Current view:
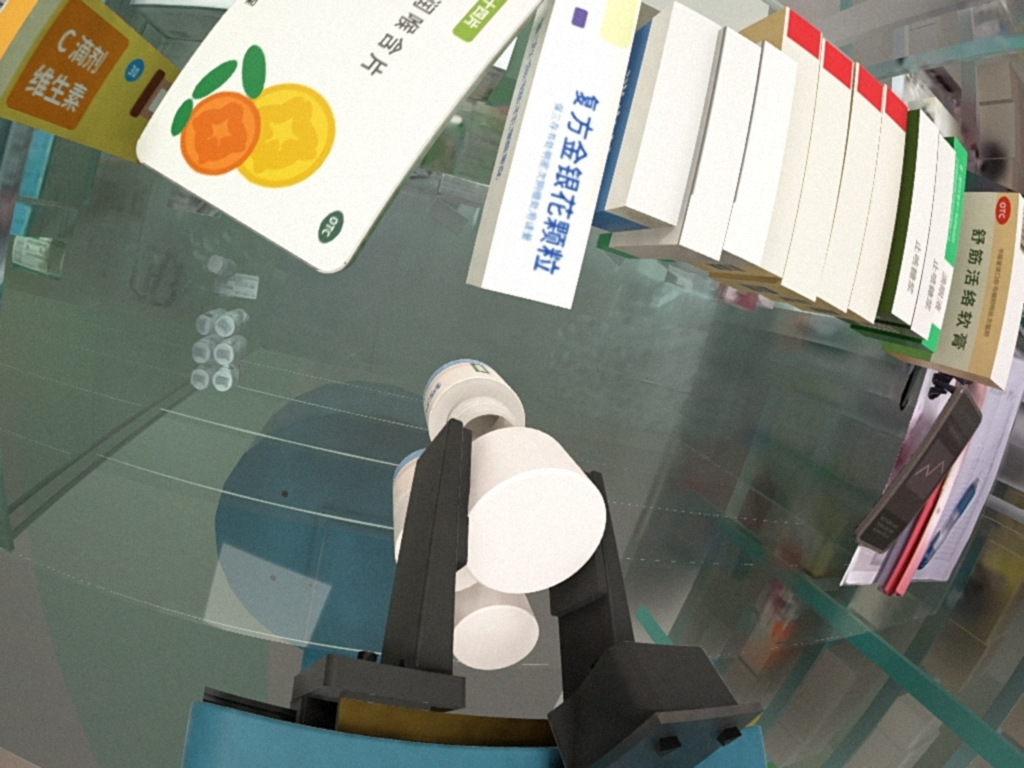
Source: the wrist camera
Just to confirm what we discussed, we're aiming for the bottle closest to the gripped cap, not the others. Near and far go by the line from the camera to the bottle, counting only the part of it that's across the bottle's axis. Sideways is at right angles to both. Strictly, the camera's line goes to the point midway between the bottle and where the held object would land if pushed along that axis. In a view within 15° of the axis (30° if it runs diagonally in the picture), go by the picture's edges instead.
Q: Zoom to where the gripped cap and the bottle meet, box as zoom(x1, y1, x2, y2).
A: zoom(410, 370, 630, 590)
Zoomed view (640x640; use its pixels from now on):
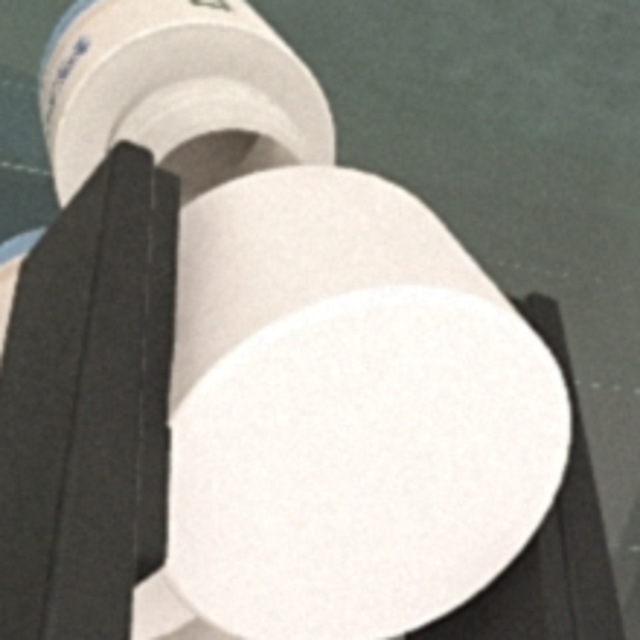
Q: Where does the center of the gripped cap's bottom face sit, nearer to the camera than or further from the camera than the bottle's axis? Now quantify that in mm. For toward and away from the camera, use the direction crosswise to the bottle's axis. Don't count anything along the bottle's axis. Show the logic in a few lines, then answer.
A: Leading end at (287, 341), bottle at (227, 217)
Gap along the axis ≈ 35.3 mm
Pushed straight on, it lands at (224, 223)
Its miss has a component of 4.2 px further from the camera
Scale that way ≈ 7.29 px/mm
Offset = 4.2 / 7.29 = 0.6 mm
Final answer: further, 0.6 mm
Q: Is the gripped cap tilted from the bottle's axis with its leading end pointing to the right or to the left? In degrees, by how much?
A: left, 1°
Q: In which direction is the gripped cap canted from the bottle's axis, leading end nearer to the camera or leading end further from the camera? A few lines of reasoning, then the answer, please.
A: If it were straight, the gripped cap would be seen about 29° from end-on
It's seen about 35° from end-on
Its tail end leans 35 - 29 = 6° further from the camera, so its leading end points nearer to the camera
Final answer: nearer
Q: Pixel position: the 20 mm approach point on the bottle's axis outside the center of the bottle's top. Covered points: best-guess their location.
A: (260, 278)
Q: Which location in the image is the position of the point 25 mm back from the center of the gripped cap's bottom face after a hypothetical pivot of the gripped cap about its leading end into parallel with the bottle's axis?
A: (349, 459)
